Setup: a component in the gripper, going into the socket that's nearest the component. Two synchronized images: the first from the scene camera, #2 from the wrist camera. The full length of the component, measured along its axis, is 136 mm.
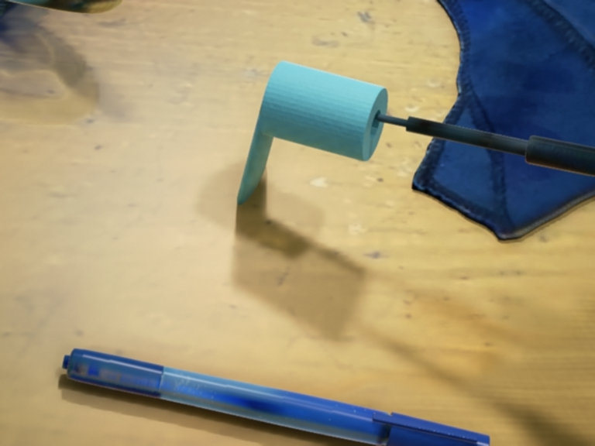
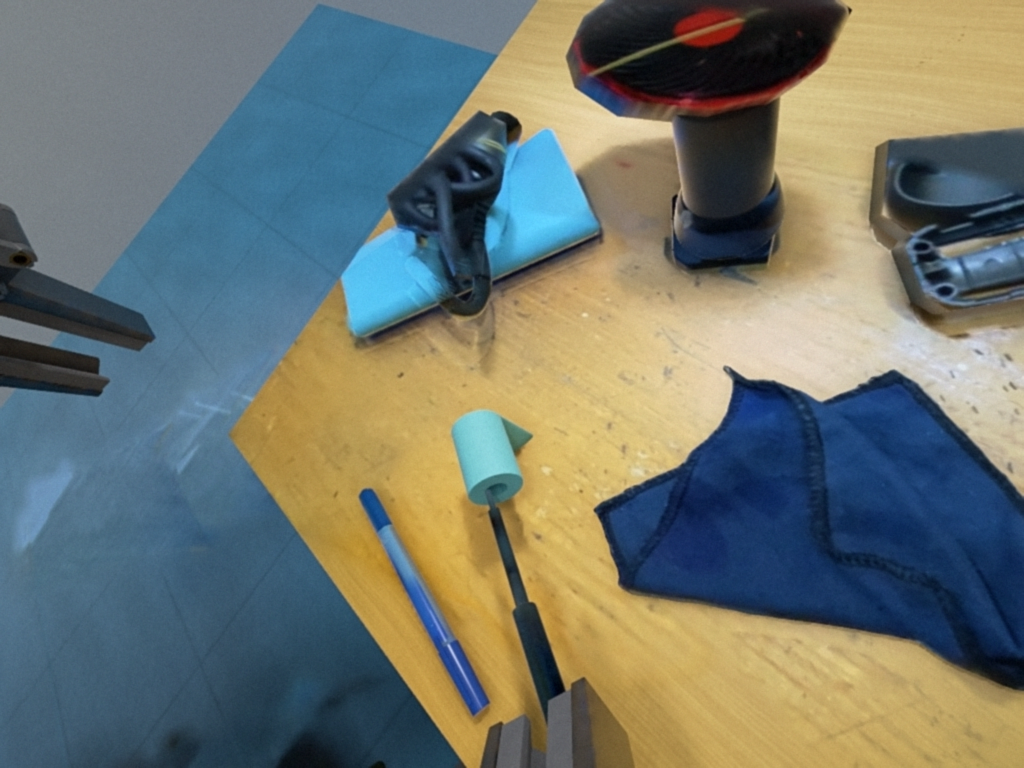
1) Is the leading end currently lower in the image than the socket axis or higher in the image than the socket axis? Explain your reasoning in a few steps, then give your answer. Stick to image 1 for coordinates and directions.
Leading end at (378, 117), socket at (375, 124)
Gap along the axis ≈ 1.5 mm
Pushed straight in, it lands at (373, 116)
Its miss has a component of 7.7 px toward the top of the picture
Scale that way ≈ 3.32 px/mm
Offset = 7.7 / 3.32 = 2.3 mm
Answer: Higher
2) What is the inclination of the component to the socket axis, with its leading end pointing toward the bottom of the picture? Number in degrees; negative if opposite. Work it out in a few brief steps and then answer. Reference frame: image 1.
Leading end at (378, 117)
50 mm back along its center line: (541, 150)
If it were straight, that would be at (539, 160)
The difference has a component of 10.3 px toward the top of the picture
At about 3.42 px/mm, that's 10.3 / 3.42 = 3.0 mm
Its back end leans asin(3.0 / 50) = 3° that way, so its leading end points toward the bottom of the picture
Answer: 3
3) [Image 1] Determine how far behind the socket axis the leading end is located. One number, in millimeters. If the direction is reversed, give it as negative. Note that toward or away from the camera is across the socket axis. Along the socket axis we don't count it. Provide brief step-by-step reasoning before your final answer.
Image 1: leading end at (378, 117), socket at (375, 124)
Image 2: leading end at (487, 490), socket at (496, 489)
Let g be the gap along the axis, d the offset away from image 1's camera, and s the offset downward in image 1
s ≈ -2.3 mm
In image 1 it looks 0.4 mm out along the axis: 0.98 g + 0.22 d = 0.4
In image 2 it looks -3.4 mm across the axis (right is positive): 0.91 d - 0.42 s = -3.4
Solving: g = 1.5 mm, d = -4.8 mm
Answer: -4.8
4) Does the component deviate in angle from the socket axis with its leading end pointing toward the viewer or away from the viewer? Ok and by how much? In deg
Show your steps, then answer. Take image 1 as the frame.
Leading end at (378, 117)
50 mm back along its center line: (541, 150)
If it were straight, that would be at (539, 160)
The difference has a component of 0.1 px toward the viewer
At about 0.47 px/mm, that's 0.1 / 0.47 = 0.2 mm
Its back end leans asin(0.2 / 50) = 0° that way
Answer: 0°
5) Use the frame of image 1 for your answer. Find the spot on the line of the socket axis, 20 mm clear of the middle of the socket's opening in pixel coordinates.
(438, 141)
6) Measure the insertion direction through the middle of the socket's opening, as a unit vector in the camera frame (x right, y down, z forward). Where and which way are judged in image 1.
[-0.93, -0.26, 0.25]
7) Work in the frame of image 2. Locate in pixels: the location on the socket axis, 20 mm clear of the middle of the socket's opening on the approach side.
(510, 535)
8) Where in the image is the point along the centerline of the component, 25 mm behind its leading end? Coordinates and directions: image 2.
(506, 548)
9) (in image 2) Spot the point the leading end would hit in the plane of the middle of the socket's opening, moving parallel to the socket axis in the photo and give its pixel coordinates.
(486, 487)
